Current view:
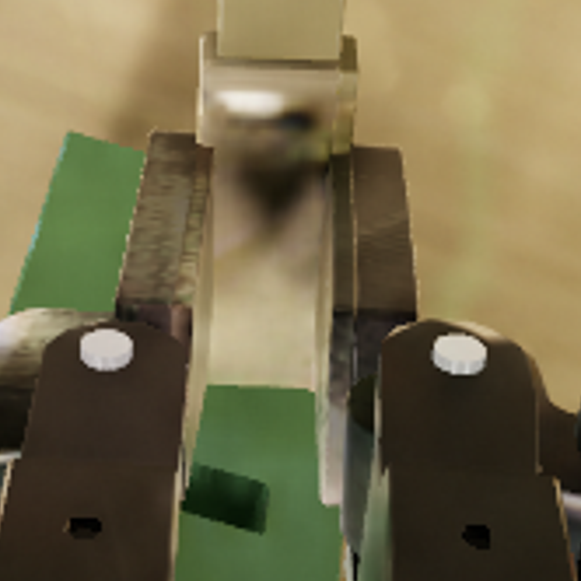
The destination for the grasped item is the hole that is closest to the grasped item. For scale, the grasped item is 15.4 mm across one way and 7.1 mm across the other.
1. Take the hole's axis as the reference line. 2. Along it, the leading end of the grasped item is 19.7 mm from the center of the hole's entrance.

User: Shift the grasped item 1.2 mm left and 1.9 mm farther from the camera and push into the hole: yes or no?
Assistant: No. That move goes the wrong way. Swing the grasped item's back end 12° right and 4° farther from the camera, pivoting on its leading end. Twist it 7° clockwise, as seen from its back end. Move the grasped item 1.2 mm left and 1.9 mm closer to the camera. Then slide it straight in.
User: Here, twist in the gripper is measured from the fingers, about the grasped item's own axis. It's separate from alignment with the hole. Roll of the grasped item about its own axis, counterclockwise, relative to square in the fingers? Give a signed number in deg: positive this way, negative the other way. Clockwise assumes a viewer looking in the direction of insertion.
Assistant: 2
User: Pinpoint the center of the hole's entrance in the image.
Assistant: (200, 490)
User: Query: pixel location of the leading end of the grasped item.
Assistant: (258, 368)
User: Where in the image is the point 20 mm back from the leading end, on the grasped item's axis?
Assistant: (267, 234)
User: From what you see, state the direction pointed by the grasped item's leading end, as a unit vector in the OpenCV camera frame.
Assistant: [-0.02, 0.77, 0.64]
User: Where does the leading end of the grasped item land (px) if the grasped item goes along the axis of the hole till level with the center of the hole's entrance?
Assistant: (213, 483)
